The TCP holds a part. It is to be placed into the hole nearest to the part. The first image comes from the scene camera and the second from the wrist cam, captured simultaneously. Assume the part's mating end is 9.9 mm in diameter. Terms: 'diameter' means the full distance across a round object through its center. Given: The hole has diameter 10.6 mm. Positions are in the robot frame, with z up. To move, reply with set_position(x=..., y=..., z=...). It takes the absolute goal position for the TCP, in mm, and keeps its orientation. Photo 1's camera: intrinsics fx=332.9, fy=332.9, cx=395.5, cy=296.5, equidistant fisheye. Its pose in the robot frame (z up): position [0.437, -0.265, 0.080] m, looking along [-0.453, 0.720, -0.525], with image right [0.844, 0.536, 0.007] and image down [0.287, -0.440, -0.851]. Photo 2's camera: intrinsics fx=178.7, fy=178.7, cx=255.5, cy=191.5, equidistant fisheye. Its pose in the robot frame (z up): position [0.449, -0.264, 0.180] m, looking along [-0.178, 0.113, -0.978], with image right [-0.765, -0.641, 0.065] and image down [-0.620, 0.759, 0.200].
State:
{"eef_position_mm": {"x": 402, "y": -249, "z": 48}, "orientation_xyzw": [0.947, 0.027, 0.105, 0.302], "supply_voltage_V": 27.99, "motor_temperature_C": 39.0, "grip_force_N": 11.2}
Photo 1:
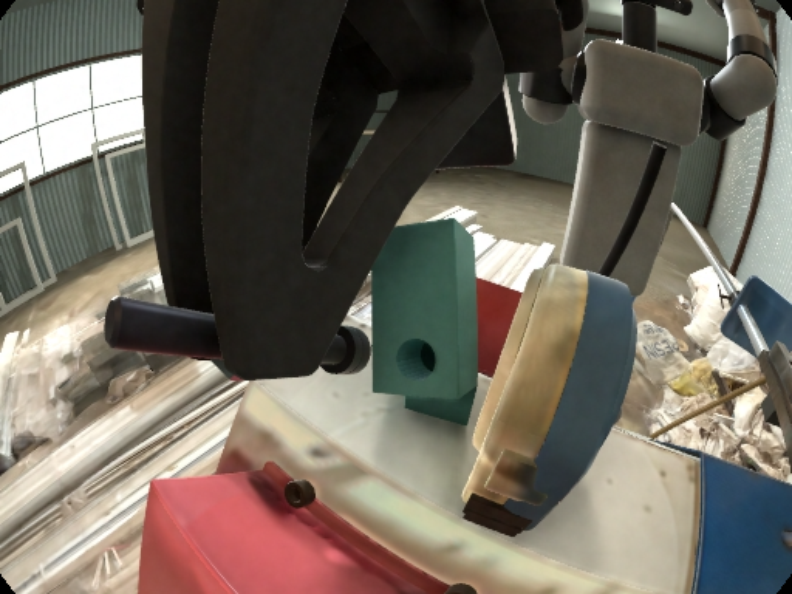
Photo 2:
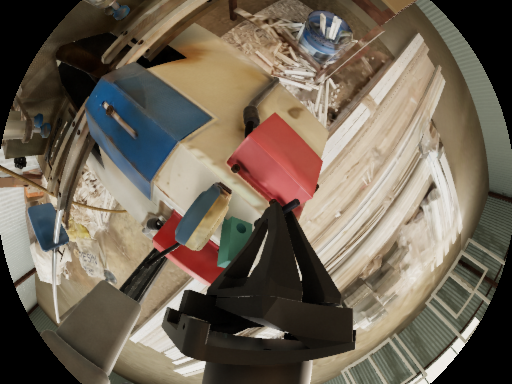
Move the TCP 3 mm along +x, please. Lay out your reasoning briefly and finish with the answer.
Now at {"x": 402, "y": -249, "z": 48}
Move by {"x": 3, "y": 0, "z": 0}
x: 402 + 3 = 405
y: -249 + 0 = -249
z: 48 + 0 = 48
Final answer: set_position(x=405, y=-249, z=48)

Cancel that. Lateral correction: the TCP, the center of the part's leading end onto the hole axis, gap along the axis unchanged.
set_position(x=409, y=-249, z=47)
